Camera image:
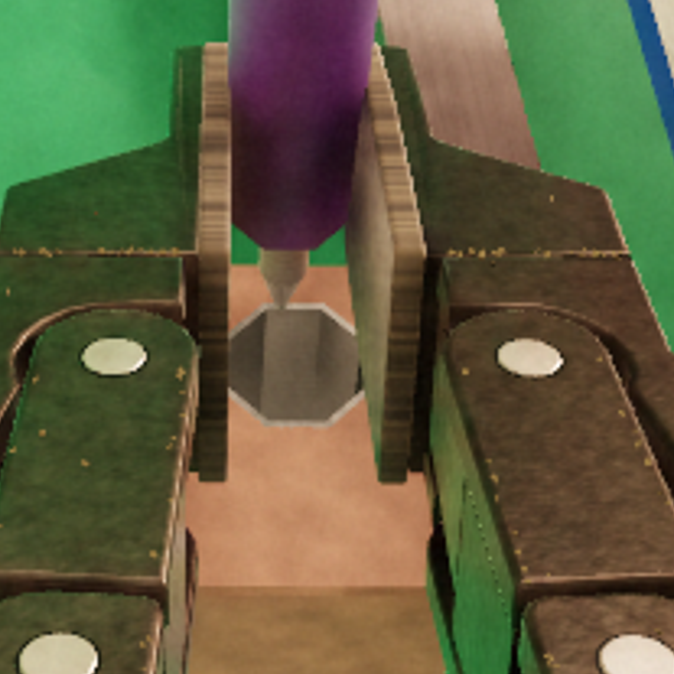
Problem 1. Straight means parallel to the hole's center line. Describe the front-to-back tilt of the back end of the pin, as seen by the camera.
Leaning toward the camera
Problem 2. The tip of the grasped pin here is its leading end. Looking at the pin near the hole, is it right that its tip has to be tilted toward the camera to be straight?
Yes
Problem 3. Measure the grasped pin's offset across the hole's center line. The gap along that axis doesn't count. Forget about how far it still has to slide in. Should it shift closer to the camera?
Yes
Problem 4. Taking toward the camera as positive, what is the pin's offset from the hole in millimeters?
-7 mm
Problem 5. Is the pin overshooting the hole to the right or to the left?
left
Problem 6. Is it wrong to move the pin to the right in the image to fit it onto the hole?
No
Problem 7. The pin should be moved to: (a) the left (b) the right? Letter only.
b
